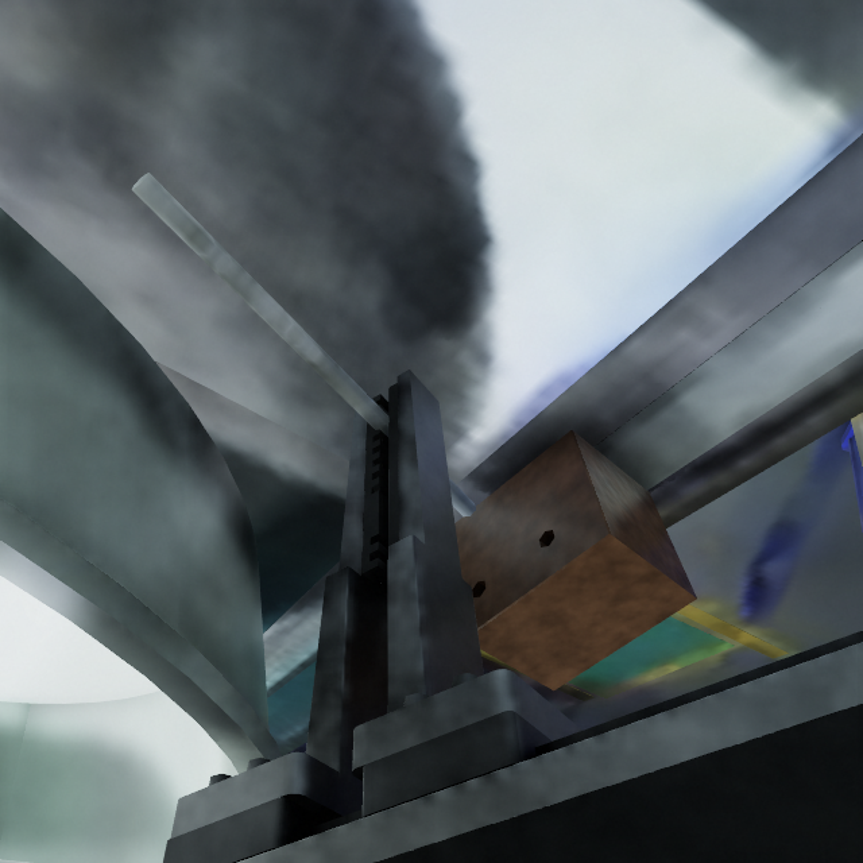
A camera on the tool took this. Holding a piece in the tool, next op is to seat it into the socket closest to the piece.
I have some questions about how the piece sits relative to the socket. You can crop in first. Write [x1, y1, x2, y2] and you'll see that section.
[420, 460, 570, 610]
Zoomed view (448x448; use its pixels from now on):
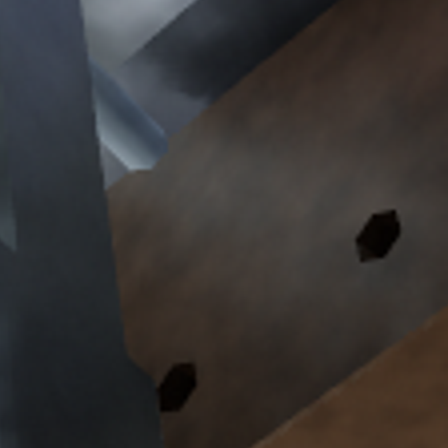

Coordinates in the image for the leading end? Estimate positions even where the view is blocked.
(147, 150)

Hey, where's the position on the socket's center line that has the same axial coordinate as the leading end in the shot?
(207, 116)

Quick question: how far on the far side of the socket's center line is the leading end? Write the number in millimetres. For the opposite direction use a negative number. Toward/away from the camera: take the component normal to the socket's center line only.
4.6

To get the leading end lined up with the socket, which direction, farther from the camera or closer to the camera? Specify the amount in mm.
4.6 mm closer

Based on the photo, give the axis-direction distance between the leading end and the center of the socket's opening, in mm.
21.9

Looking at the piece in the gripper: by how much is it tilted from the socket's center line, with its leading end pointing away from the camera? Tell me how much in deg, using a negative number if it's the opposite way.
7

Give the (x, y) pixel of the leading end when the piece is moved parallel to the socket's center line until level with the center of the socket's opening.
(317, 266)

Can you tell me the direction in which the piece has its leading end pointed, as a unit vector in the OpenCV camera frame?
[0.57, 0.60, 0.56]

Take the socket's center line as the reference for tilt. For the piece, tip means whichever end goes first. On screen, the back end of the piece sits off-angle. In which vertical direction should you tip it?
Down

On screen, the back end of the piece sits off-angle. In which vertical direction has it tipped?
Up

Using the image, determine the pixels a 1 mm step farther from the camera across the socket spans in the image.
7.3

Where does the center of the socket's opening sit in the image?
(378, 236)
